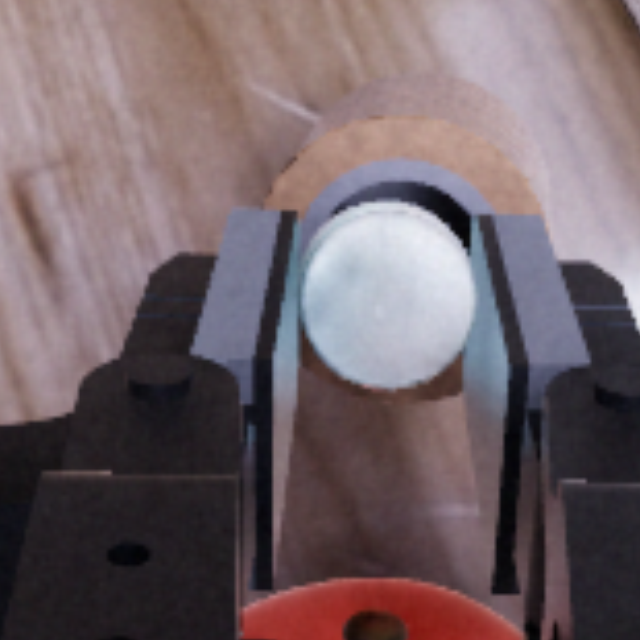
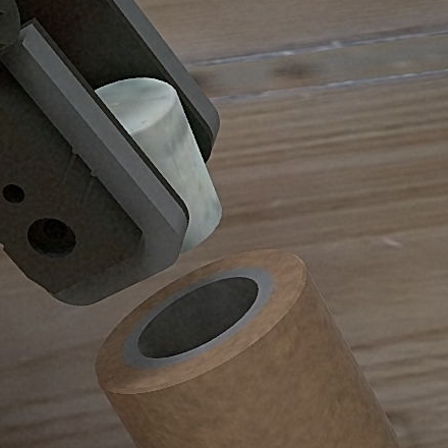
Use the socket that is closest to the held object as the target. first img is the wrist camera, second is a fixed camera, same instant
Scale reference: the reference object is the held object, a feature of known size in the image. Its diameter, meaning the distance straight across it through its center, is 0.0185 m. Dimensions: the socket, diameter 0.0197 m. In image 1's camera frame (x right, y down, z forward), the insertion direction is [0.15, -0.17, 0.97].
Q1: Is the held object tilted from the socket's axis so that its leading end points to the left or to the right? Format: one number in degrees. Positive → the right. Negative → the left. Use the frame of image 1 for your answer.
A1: -2

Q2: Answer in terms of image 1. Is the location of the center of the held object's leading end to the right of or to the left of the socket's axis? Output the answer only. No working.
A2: left

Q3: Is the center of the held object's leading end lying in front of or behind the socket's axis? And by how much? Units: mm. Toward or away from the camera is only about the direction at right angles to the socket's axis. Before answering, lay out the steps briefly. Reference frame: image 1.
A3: Image 1: leading end at (384, 289), socket at (401, 264)
Image 2: leading end at (158, 225), socket at (197, 316)
Let g be the gap along the axis, d the offset away from image 1's camera, and s the offset to the right in image 1
s ≈ -0.8 mm
In image 1 it looks 3.0 mm out along the axis: 0.29 g + 0.96 d + 0.01 s = 3.0
In image 2 it looks 13.9 mm out along the axis: 0.92 g + 0.26 d - 0.28 s = 13.9
Solving: g = 15.3 mm, d = -1.5 mm
Final answer: in front, 1.5 mm

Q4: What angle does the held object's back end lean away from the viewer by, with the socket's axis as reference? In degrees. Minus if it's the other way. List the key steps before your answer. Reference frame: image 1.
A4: If it were straight, the held object would be seen about 18° from end-on
It's seen about 4° from end-on
Its back end leans 18 - 4 = 14° toward the viewer, so its leading end points away from the viewer
Final answer: -14
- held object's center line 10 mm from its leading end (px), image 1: (386, 295)
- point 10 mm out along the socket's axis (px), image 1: (393, 290)
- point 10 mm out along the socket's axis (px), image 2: (165, 260)
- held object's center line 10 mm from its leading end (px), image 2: (139, 167)
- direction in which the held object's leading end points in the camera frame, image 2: [0.27, 0.80, 0.53]
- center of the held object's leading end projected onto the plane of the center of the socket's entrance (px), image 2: (207, 312)
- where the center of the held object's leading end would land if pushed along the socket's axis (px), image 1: (397, 250)

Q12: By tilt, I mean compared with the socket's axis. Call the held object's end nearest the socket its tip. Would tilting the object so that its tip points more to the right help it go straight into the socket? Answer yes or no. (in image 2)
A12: yes

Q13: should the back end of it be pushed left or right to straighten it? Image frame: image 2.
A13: left
